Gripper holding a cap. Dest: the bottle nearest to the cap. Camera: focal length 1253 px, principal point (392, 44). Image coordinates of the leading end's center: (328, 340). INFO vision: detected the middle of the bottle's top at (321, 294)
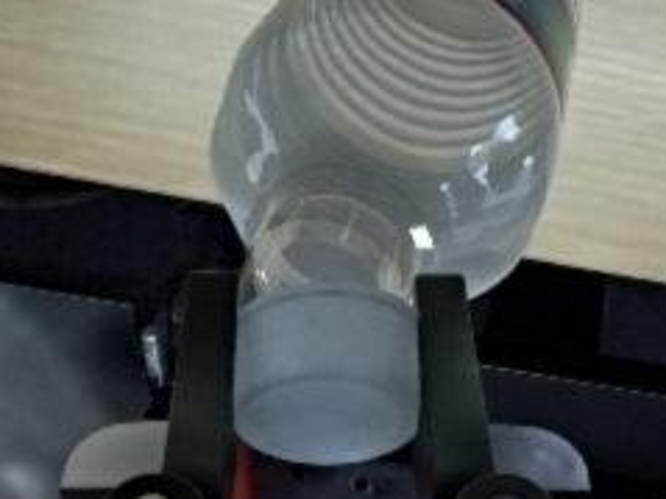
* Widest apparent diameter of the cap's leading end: 206 px
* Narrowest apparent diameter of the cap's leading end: 113 px
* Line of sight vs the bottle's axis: 37°
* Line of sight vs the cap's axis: 58°
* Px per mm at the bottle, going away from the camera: 5.5
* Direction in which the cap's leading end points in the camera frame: [-0.03, -0.70, 0.72]
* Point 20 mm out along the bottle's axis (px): (284, 379)
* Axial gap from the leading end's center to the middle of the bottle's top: 10.3 mm
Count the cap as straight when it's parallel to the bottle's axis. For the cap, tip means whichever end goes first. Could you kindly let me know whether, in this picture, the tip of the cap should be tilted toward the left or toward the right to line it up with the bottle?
The tip should be tilted toward the right.
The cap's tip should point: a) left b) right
b
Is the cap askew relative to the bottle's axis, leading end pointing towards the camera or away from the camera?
Towards
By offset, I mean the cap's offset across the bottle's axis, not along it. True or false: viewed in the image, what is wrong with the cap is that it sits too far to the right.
True
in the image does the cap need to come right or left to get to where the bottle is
left
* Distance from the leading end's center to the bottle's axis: 3.6 mm
